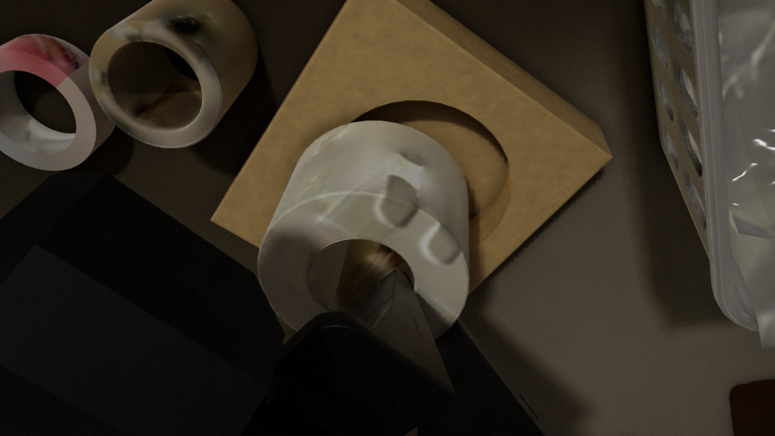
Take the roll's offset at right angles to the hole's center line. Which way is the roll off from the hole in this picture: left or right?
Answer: left

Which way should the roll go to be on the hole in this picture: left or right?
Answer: right

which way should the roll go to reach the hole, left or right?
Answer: right

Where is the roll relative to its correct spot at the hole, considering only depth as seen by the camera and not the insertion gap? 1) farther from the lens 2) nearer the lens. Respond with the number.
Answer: 1

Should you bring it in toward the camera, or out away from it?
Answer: In toward the camera

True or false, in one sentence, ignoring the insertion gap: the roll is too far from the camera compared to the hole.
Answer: True, it is too far from the camera.
